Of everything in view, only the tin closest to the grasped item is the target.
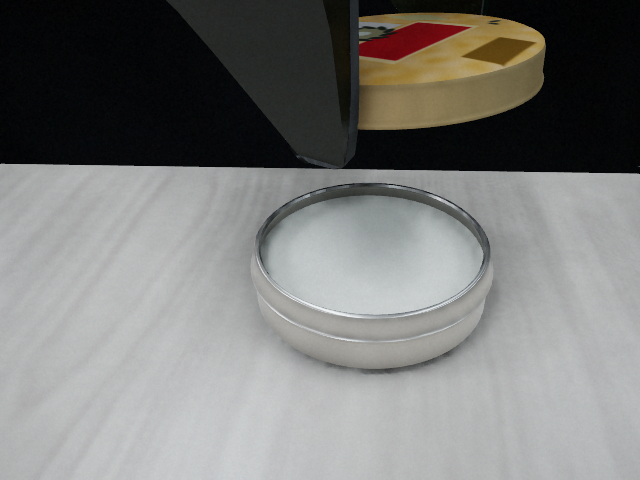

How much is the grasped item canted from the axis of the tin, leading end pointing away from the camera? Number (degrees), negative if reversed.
-2
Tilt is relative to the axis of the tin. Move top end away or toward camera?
toward
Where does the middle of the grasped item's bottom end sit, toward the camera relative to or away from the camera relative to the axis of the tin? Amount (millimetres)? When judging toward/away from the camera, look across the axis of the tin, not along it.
away, 9 mm
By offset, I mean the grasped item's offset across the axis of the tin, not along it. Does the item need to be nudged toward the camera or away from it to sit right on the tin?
Toward it
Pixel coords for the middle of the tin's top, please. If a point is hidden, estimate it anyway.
(370, 238)
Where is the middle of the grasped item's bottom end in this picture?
(395, 79)
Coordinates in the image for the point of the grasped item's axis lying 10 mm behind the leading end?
(395, 38)
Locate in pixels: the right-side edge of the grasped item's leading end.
(540, 72)
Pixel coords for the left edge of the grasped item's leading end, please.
(260, 85)
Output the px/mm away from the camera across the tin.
2.0
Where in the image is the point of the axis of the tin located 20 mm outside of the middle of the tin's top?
(371, 176)
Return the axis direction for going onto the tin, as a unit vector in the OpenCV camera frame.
[0.03, 0.82, 0.57]
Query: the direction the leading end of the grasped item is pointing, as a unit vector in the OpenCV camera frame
[0.08, 0.85, 0.53]
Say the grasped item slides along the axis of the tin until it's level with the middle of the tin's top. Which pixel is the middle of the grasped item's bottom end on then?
(389, 221)
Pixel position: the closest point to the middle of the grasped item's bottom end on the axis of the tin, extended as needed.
(373, 92)
